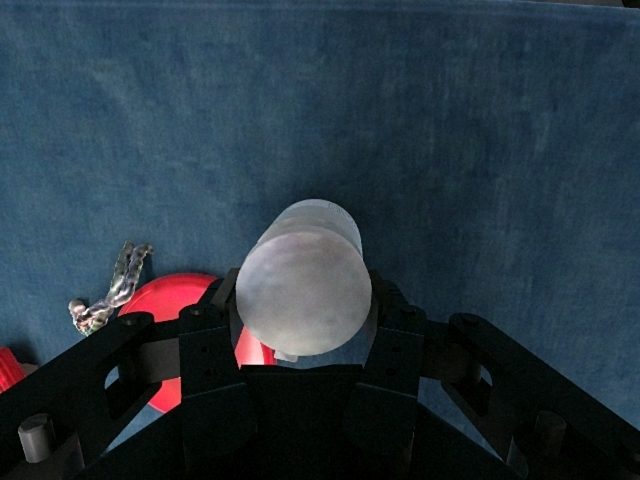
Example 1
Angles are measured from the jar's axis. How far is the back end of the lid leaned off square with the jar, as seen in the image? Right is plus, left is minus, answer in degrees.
6°

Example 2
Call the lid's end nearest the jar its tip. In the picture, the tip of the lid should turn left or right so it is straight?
right

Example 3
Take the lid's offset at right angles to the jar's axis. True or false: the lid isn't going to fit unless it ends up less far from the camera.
True
